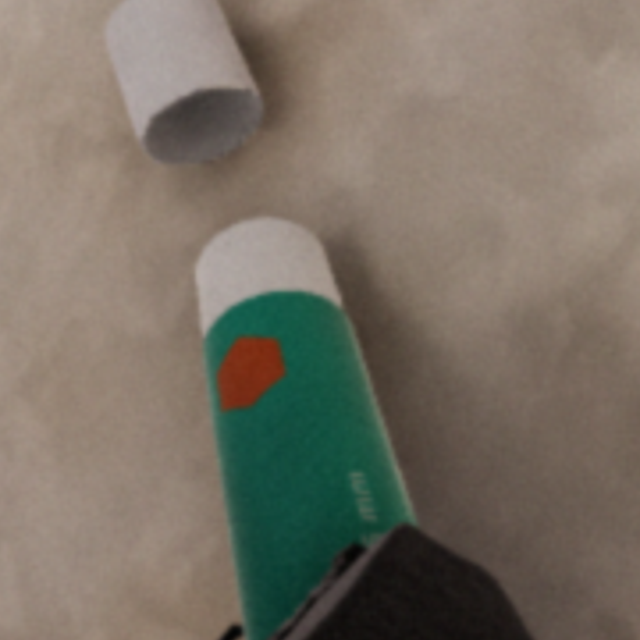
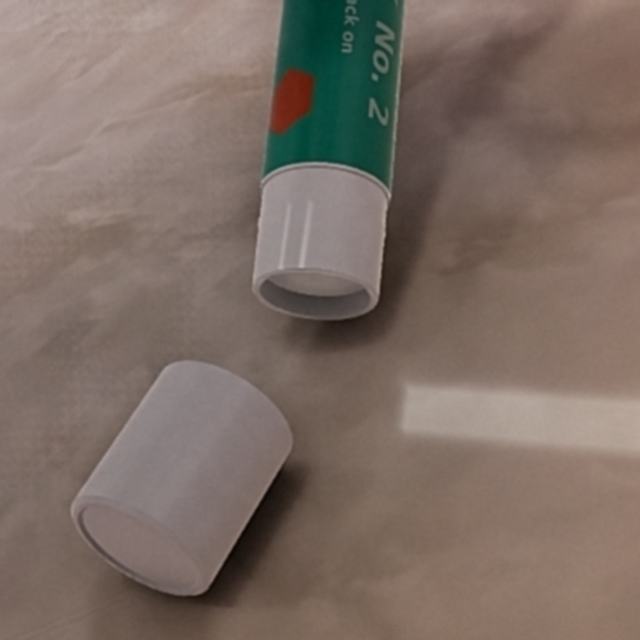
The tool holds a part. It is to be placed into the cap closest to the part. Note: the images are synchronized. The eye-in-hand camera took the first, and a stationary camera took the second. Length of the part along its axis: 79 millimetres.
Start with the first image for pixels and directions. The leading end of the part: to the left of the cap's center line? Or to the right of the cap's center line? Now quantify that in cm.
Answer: 0.0 cm

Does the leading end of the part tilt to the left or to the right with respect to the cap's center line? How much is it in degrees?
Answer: 6.4° right

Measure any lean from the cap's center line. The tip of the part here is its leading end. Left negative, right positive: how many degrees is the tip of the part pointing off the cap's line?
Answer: 6.4°

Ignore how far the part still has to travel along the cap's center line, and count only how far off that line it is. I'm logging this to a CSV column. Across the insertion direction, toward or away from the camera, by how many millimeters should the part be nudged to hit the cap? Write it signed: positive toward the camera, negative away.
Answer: 2

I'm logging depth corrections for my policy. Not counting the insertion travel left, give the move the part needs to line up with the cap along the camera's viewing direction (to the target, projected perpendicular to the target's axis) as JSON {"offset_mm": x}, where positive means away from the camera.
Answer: {"offset_mm": -2}

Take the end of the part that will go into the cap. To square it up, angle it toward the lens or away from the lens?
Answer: Toward the lens

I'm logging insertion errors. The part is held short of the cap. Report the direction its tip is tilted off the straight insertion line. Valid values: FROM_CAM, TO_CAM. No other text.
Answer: FROM_CAM
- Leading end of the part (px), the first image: (260, 268)
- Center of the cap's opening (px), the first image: (202, 127)
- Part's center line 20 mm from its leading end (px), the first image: (283, 370)
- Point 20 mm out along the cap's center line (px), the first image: (248, 240)
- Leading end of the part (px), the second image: (314, 296)
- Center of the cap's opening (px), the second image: (224, 413)
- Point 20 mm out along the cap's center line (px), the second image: (293, 307)
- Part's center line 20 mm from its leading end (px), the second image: (327, 171)
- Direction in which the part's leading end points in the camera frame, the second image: [-0.10, 0.94, -0.34]
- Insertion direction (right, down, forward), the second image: [-0.44, 0.71, -0.55]
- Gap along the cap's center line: 2.4 cm
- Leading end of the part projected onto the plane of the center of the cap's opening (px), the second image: (235, 422)
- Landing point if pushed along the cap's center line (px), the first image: (206, 133)
